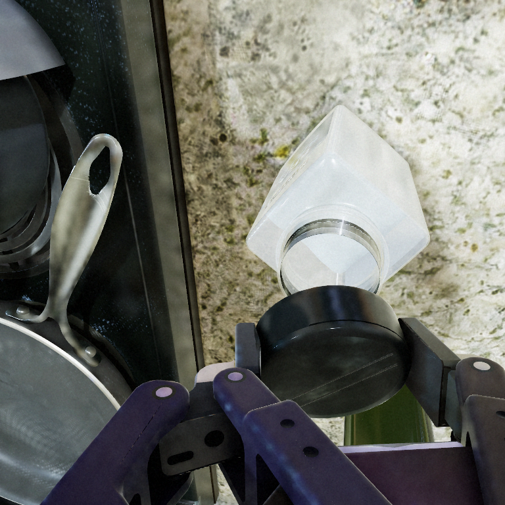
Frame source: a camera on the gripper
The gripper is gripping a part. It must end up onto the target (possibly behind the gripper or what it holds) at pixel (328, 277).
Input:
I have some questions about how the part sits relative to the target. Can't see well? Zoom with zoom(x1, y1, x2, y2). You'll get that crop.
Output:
zoom(160, 170, 450, 460)
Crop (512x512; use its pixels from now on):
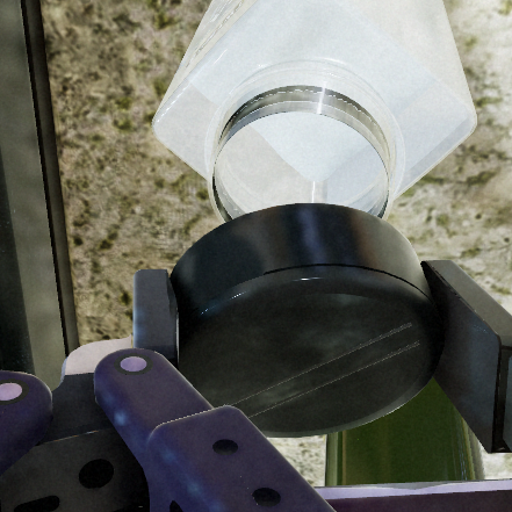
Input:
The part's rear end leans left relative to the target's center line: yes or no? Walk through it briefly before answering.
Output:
Leading end at [291, 291]
10 mm back along its center line: [299, 329]
If it were straight, that would be at [287, 322]
The difference has a component of 12.2 px right
At about 4.95 px/mm, that's 12.2 / 4.95 = 2.5 mm
Its rear end leans asin(2.5 / 10) = 14° that way, so its leading end points left
=> No
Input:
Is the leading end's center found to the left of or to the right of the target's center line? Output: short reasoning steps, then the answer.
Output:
Leading end at [291, 291], target at [298, 190]
Gap along the axis ≈ 42.3 mm
Pushed straight on, it lands at [302, 189]
Its miss has a component of 4.1 px right
Scale that way ≈ 3.86 px/mm
Offset = 4.1 / 3.86 = 1.1 mm
=> Right
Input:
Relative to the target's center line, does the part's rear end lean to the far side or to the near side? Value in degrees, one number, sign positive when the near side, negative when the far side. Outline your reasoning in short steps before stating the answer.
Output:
Leading end at [291, 291]
10 mm back along its center line: [299, 329]
If it were straight, that would be at [287, 322]
The difference has a component of 6.9 px to the far side
At about 3.71 px/mm, that's 6.9 / 3.71 = 1.9 mm
Its rear end leans asin(1.9 / 10) = 11° that way, so its leading end points to the near side
=> -11
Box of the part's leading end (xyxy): [165, 200, 419, 365]
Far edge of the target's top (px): [289, 264]
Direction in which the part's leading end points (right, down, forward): [-0.04, -0.64, 0.76]
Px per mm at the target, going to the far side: 3.2
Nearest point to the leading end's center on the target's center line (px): [286, 292]
